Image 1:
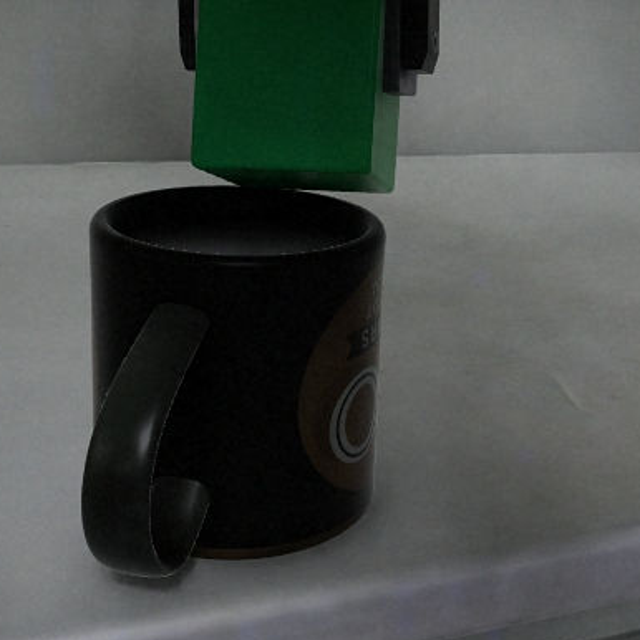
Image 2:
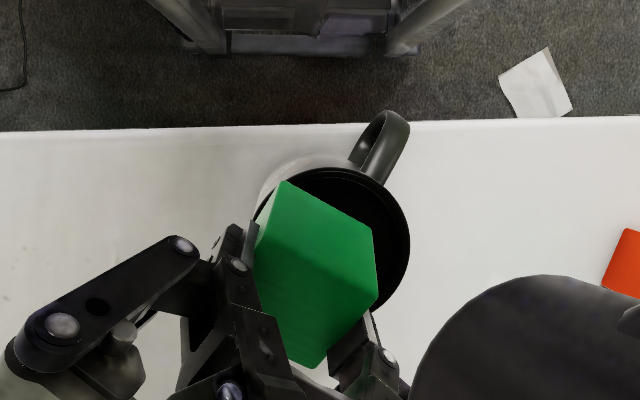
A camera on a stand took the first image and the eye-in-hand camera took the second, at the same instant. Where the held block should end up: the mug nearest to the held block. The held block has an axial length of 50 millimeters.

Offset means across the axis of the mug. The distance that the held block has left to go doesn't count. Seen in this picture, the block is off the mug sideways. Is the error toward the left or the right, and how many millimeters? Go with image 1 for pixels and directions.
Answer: Toward the right, 16.8 mm

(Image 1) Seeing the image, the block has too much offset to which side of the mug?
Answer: The right

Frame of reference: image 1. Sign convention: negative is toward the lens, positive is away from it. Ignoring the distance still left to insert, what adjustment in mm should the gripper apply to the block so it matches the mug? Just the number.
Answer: 5.1

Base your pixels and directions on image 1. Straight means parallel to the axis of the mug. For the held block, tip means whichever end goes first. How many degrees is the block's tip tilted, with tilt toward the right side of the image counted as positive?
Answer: -2°

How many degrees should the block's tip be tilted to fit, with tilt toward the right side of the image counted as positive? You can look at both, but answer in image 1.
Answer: 2°

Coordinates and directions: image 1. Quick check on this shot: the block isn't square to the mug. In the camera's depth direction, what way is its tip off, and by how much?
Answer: Toward the camera, 19°

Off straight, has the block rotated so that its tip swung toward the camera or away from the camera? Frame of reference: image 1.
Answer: Toward the camera

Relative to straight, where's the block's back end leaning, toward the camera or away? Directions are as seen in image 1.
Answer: It's leaning away from the camera.
